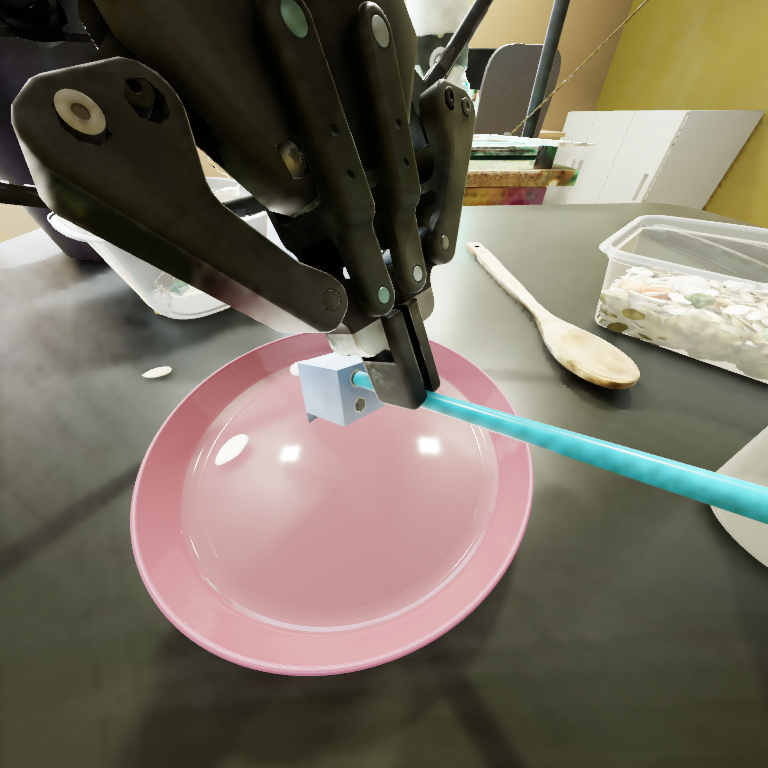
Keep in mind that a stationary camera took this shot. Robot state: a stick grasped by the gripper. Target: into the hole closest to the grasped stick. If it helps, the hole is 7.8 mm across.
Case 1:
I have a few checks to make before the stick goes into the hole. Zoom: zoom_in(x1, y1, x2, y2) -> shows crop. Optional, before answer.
zoom_in(310, 330, 410, 430)
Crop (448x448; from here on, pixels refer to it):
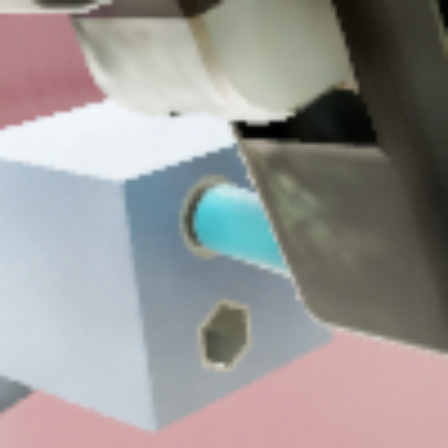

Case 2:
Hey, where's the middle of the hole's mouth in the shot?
[211, 216]

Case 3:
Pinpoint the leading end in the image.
[215, 216]

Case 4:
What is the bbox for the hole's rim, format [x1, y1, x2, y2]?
[185, 182, 236, 251]

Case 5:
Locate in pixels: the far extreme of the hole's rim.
[235, 221]

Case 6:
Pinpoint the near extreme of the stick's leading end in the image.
[191, 211]

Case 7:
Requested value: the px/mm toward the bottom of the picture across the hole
8.9

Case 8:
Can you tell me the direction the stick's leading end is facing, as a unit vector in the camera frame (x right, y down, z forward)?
[-0.72, -0.22, 0.66]

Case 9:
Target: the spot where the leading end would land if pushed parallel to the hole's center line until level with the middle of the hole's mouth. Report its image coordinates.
[192, 211]

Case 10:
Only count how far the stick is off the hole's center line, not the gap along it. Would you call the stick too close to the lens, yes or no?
Yes

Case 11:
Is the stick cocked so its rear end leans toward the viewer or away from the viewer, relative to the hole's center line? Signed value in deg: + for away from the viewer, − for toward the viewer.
-1

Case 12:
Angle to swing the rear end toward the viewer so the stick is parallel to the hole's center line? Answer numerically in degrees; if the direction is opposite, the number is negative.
-1
